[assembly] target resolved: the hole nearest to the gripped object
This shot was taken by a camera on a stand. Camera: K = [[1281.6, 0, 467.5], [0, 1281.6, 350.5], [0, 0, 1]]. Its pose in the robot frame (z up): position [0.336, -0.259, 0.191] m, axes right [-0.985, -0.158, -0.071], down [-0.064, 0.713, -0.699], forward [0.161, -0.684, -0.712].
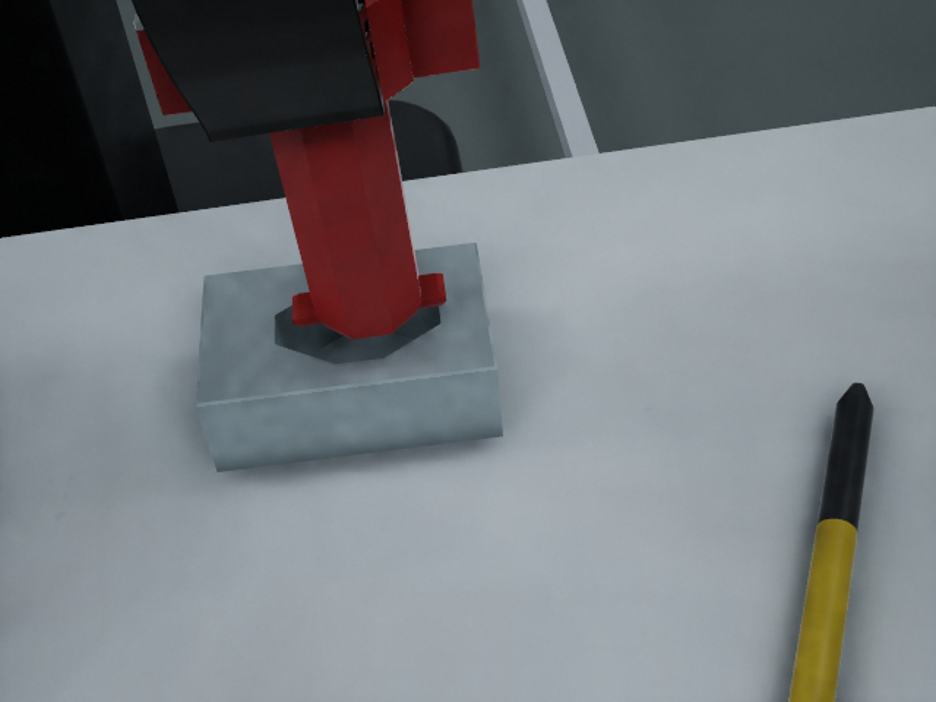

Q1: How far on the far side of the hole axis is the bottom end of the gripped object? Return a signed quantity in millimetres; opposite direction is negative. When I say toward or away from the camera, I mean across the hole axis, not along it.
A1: -2.1
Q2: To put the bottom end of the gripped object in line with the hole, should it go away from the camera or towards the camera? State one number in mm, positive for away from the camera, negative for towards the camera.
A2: 2.1
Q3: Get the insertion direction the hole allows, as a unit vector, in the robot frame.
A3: [0.00, 0.00, -1.00]
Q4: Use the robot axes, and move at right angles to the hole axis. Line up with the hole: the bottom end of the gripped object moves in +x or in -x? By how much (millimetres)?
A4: +x, 3.5 mm
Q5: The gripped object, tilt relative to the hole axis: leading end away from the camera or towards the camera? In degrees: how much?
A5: Towards, 4°
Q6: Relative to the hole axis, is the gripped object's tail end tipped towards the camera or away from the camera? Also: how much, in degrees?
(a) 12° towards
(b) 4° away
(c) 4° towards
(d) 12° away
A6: b
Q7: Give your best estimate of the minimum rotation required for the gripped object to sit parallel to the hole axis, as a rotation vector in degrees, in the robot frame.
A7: [-3, -3, 0]
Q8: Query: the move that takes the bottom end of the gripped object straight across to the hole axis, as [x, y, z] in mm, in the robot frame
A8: [3.5, -0.9, 0.0]
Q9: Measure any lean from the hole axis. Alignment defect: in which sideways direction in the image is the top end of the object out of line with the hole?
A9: Left
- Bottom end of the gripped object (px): (370, 307)
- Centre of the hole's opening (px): (356, 319)
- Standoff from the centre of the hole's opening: 4.3 mm
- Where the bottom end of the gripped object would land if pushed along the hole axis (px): (373, 323)
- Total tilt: 4°
